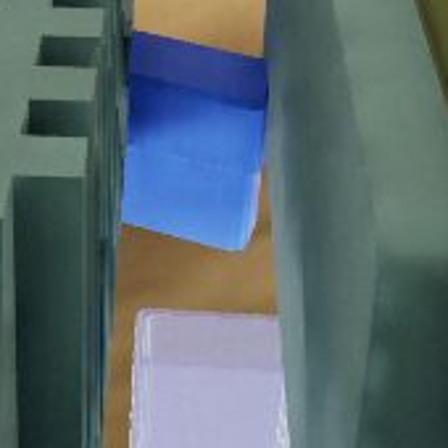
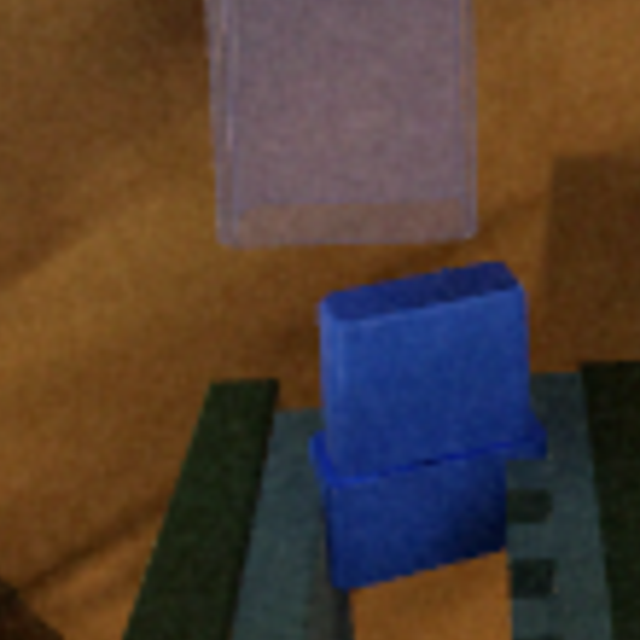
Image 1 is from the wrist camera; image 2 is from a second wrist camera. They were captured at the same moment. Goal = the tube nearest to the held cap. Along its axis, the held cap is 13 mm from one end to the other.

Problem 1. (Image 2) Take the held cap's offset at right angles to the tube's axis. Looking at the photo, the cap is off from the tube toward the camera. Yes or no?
No
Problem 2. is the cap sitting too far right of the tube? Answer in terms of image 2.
yes
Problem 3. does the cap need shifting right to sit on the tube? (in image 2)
no
